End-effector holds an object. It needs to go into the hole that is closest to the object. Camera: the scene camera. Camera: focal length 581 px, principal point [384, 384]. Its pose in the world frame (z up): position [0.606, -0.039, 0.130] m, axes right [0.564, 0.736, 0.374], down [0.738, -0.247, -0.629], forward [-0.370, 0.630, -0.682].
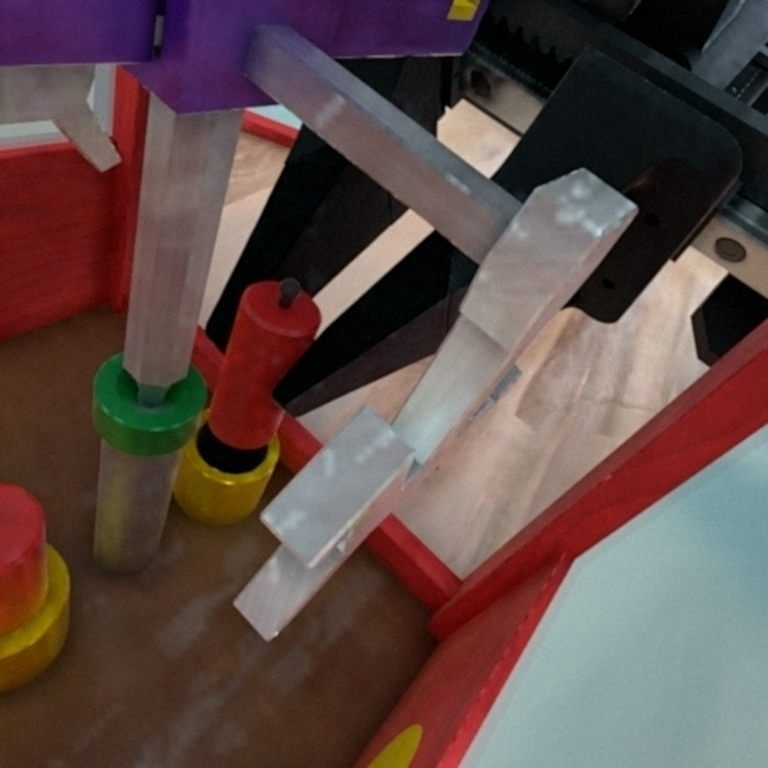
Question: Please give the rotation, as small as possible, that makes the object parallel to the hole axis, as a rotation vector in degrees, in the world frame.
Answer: [3, 3, 0]
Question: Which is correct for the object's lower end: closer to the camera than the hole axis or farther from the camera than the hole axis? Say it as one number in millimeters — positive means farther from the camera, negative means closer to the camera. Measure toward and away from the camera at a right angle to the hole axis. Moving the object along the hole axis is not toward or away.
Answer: +0.5
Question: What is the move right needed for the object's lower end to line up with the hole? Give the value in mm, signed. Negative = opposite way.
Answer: -0.4
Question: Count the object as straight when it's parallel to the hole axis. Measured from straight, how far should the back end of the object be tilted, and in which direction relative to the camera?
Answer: 3.8°, toward the camera
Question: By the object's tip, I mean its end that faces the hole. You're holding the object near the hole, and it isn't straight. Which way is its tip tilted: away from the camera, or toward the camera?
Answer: toward
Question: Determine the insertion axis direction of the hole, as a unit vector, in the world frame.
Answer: [0.00, 0.00, -1.00]
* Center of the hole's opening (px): [233, 442]
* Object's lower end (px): [242, 423]
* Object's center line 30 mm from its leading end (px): [281, 313]
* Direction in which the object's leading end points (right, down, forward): [-0.38, 0.67, 0.63]
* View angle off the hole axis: 35.8 degrees
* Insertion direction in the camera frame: [-0.37, 0.63, 0.68]
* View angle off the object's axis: 41.5 degrees
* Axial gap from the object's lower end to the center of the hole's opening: 6.4 mm
